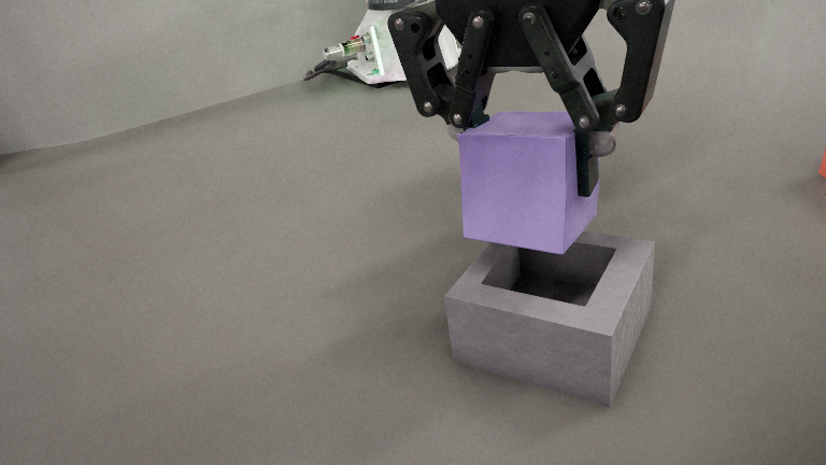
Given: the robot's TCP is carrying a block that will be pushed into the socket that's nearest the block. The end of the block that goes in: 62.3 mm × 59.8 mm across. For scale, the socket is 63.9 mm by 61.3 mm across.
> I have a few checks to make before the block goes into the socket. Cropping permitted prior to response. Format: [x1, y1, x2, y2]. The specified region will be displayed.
[360, 40, 670, 350]
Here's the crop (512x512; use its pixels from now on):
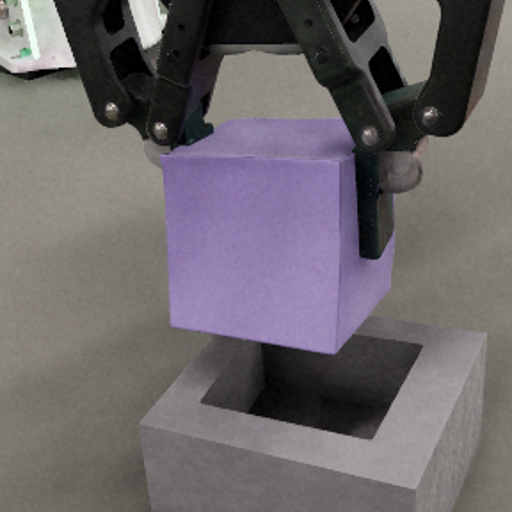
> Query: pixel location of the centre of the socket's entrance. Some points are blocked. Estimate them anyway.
(311, 374)
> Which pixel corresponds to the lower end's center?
(280, 309)
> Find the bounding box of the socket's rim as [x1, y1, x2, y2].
[194, 318, 424, 440]
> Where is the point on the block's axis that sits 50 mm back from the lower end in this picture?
(280, 173)
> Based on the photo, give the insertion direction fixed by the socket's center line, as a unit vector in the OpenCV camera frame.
[0.15, 0.86, 0.49]
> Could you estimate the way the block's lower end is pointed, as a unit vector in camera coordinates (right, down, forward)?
[0.08, 0.92, 0.40]
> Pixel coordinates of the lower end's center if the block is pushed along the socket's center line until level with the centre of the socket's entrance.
(283, 362)
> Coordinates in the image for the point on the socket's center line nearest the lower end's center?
(309, 319)
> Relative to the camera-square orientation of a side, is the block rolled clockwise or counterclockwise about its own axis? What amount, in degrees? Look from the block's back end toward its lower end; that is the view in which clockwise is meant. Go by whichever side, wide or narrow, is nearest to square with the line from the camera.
Clockwise, 22°
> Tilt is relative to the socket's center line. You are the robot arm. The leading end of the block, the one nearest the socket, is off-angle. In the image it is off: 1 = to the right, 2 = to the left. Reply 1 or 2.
2
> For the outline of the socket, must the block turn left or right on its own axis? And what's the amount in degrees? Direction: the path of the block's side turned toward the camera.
0°
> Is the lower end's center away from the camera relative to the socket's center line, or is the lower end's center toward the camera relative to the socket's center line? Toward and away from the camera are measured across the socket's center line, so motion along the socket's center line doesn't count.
Away
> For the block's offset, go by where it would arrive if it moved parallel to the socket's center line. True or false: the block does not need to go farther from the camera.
True
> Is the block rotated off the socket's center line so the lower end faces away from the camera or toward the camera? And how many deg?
Toward, 7°
